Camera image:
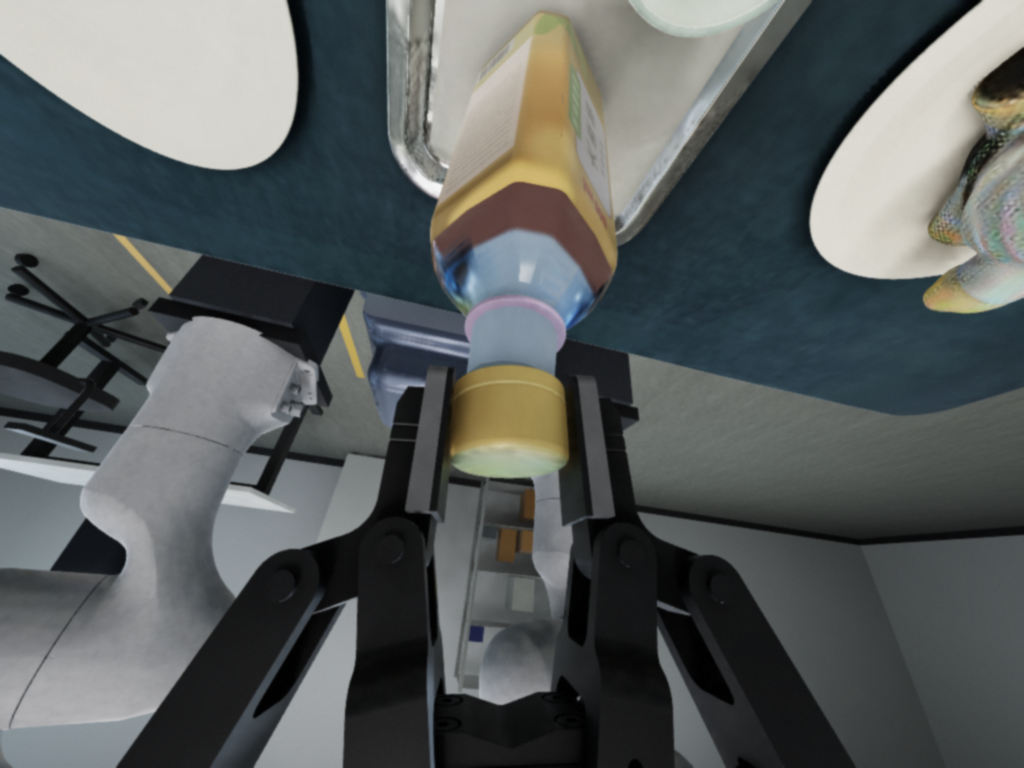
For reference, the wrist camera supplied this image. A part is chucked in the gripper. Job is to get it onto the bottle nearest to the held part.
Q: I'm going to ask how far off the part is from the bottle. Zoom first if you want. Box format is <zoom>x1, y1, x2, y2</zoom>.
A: <zoom>440, 290, 610, 460</zoom>
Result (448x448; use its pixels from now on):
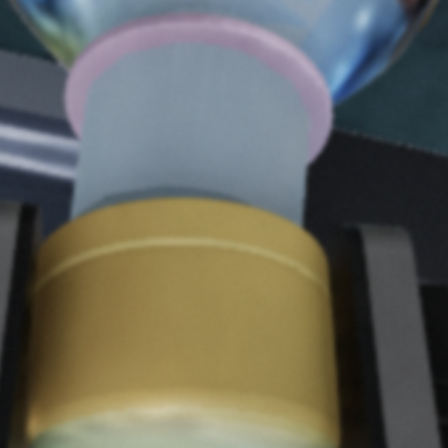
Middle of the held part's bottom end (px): (181, 272)
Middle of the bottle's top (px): (183, 252)
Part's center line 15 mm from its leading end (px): (180, 402)
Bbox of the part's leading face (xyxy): [35, 195, 326, 330]
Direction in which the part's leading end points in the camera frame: [0.00, -0.87, 0.48]
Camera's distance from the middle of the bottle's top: 10.4 cm
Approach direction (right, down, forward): [0.10, -0.86, 0.51]
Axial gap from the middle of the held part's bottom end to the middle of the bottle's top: 4.6 mm
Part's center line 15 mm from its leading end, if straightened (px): (166, 400)

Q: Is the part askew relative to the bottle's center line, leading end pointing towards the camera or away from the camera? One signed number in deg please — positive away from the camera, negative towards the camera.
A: -1

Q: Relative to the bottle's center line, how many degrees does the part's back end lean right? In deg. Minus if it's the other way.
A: 6

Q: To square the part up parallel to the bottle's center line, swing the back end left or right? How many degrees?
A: Left, 6 degrees

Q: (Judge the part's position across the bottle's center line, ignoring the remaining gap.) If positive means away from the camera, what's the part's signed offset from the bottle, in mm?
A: -3.4 mm
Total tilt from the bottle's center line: 6 degrees
